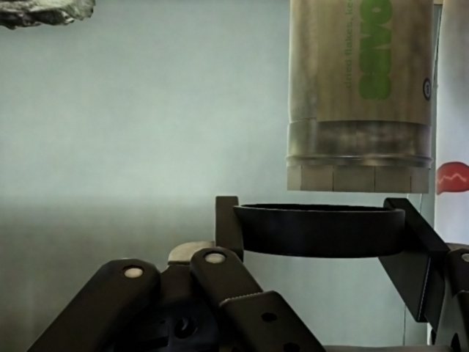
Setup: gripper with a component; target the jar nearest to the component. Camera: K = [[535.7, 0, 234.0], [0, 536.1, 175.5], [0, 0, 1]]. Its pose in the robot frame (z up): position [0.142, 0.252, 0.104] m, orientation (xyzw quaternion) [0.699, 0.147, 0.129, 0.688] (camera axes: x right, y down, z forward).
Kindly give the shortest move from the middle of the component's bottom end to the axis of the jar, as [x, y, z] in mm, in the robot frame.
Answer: [18.1, -5.7, 0.0]

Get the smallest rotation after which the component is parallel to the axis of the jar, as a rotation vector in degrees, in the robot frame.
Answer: [0, 0, 0]

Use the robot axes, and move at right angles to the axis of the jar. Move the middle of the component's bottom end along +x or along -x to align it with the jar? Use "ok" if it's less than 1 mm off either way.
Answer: +x

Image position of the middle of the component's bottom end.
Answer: (316, 207)

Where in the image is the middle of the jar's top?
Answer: (356, 191)

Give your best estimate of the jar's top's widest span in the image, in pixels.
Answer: 140

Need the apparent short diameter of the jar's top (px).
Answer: 1

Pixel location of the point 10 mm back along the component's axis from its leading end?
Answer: (315, 240)

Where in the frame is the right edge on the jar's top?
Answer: (428, 193)

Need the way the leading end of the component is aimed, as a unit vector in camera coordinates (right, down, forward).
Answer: [0.02, -1.00, 0.01]

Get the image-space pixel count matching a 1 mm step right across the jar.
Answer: 3.2

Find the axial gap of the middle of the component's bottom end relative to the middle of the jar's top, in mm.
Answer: 5

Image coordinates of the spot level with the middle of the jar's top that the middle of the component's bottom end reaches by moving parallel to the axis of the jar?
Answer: (316, 191)
